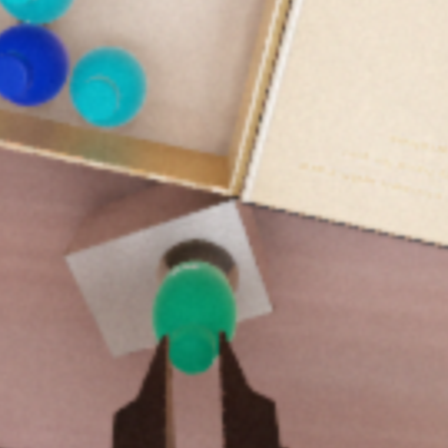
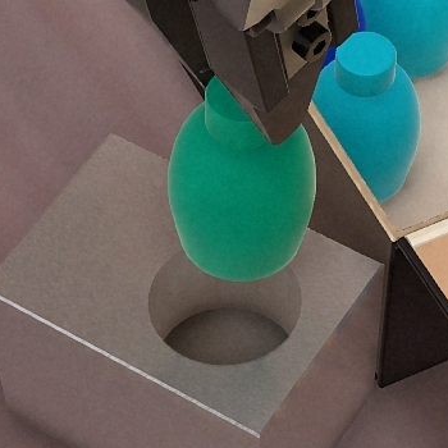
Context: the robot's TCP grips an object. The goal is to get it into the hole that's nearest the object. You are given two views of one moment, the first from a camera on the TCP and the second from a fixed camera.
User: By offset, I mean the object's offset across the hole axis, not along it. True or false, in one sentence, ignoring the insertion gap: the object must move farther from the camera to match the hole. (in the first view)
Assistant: True, it must move farther from the camera.
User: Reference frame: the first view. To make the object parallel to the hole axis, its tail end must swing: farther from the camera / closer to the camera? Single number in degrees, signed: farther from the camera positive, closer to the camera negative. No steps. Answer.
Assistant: +1
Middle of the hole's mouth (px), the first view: [197, 277]
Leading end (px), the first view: [196, 291]
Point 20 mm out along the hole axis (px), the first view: [194, 303]
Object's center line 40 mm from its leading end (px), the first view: [191, 354]
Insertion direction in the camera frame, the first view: [0.08, -0.48, 0.87]
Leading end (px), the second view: [241, 235]
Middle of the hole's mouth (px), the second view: [224, 300]
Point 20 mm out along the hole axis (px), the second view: [222, 240]
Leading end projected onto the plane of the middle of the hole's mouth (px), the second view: [242, 291]
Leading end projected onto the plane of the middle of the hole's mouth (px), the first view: [198, 267]
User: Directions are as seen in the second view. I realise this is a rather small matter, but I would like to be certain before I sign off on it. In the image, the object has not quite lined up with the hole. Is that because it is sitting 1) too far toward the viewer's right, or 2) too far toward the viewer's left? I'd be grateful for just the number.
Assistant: 1
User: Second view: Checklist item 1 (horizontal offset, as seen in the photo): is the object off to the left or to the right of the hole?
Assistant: Right
